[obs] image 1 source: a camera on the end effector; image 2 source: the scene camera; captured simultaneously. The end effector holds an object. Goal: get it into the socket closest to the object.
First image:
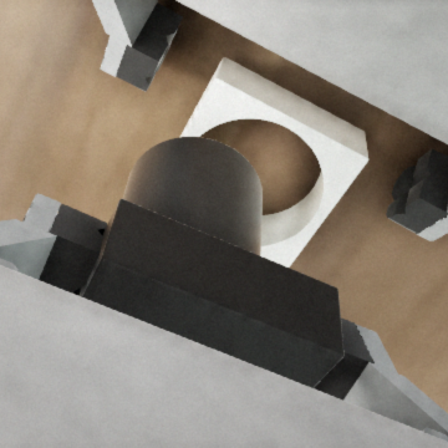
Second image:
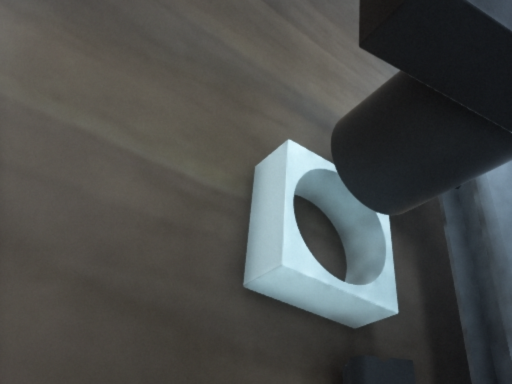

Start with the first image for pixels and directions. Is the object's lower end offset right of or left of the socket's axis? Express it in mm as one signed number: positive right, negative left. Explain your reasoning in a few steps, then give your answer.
Leading end at (194, 193), socket at (249, 186)
Gap along the axis ≈ 16.9 mm
Pushed straight in, it lands at (203, 166)
Its miss has a component of 50.0 px left
Scale that way ≈ 3.5 px/mm
Offset = 50.0 / 3.5 = 14.3 mm
Answer: -14.3
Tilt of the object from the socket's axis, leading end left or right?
left
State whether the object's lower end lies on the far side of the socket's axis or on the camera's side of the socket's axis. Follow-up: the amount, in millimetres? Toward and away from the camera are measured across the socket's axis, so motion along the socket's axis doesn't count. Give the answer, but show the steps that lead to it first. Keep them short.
The first image: leading end at (194, 193), socket at (249, 186)
The second image: leading end at (375, 163), socket at (342, 224)
Let g be the gap along the axis, d the offset away from the first image's camera, and s the offset to the right in the first image
s ≈ -14.3 mm
In the first image it looks 4.6 mm out along the axis: 0.46 g + 0.89 d + 0.07 s = 4.6
In the second image it looks 18.8 mm out along the axis: 0.8 g - 0.54 d - 0.27 s = 18.8
Solving: g = 17.0 mm, d = -2.5 mm
Answer: camera's side, 2.5 mm
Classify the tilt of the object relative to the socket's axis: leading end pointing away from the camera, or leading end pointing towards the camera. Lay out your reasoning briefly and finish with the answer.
Leading end at (194, 193)
30 mm back along its center line: (182, 269)
If it were straight, that would be at (174, 254)
The difference has a component of 13.4 px away from the camera
At about 3.55 px/mm, that's 13.4 / 3.55 = 3.8 mm
Its rear end leans asin(3.8 / 30) = 7° that way, so its leading end points towards the camera
Answer: towards
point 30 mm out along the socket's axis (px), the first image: (239, 240)
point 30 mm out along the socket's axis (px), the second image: (416, 182)
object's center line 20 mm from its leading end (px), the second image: (422, 132)
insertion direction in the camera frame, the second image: [-0.58, 0.44, 0.69]
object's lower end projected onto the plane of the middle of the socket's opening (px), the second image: (338, 186)
